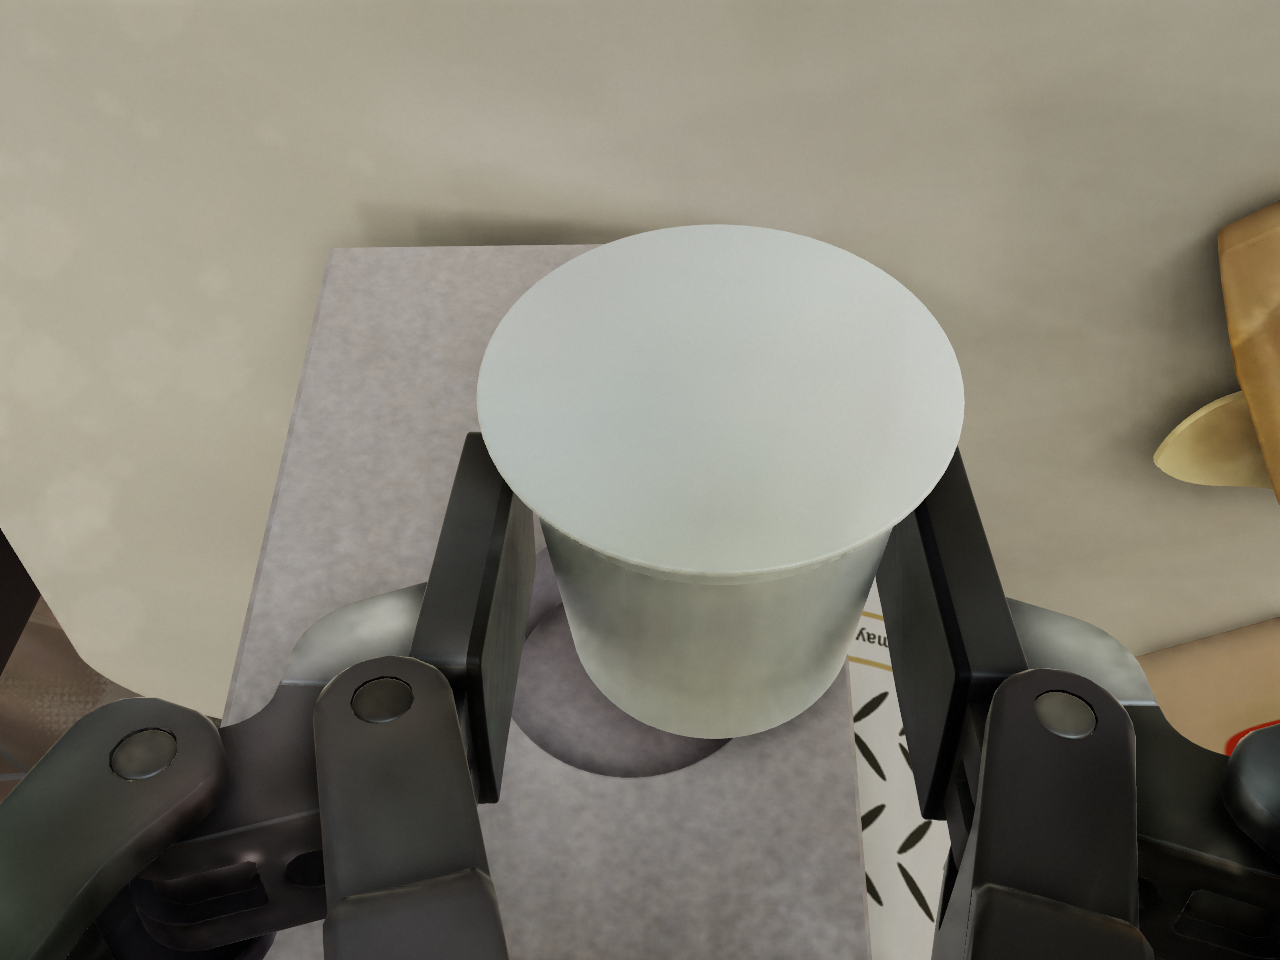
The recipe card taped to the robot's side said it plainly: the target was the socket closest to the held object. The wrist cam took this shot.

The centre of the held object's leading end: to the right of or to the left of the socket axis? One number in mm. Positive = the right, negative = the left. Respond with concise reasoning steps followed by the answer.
Leading end at (710, 613), socket at (632, 639)
Gap along the axis ≈ 15.2 mm
Pushed straight in, it lands at (710, 660)
Its miss has a component of 76.3 px to the right
Scale that way ≈ 6.89 px/mm
Offset = 76.3 / 6.89 = 11.1 mm
So: 11.1

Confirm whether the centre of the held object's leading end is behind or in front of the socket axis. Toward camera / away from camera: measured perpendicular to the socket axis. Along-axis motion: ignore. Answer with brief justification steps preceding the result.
Leading end at (710, 613), socket at (632, 639)
Gap along the axis ≈ 15.2 mm
Pushed straight in, it lands at (710, 660)
Its miss has a component of 24.9 px toward the viewer
Scale that way ≈ 6.32 px/mm
Offset = 24.9 / 6.32 = 3.9 mm
So: in front

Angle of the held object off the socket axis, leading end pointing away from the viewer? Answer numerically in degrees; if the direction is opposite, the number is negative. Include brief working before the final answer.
Leading end at (710, 613)
30 mm back along its center line: (715, 466)
If it were straight, that would be at (712, 492)
The difference has a component of 27.2 px away from the viewer
At about 7.45 px/mm, that's 27.2 / 7.45 = 3.7 mm
Its rear end leans asin(3.7 / 30) = 7° that way, so its leading end points toward the viewer
So: -7

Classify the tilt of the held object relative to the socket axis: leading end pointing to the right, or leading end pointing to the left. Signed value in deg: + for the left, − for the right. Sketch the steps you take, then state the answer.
Leading end at (710, 613)
30 mm back along its center line: (715, 466)
If it were straight, that would be at (712, 492)
The difference has a component of 4.8 px to the right
At about 8.88 px/mm, that's 4.8 / 8.88 = 0.5 mm
Its rear end leans asin(0.5 / 30) = 1° that way, so its leading end points to the left
So: 1
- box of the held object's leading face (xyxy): [570, 503, 851, 740]
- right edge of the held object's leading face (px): (851, 607)
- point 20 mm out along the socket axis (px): (625, 573)
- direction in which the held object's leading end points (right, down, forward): [0.03, 0.64, 0.77]
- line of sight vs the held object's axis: 34°
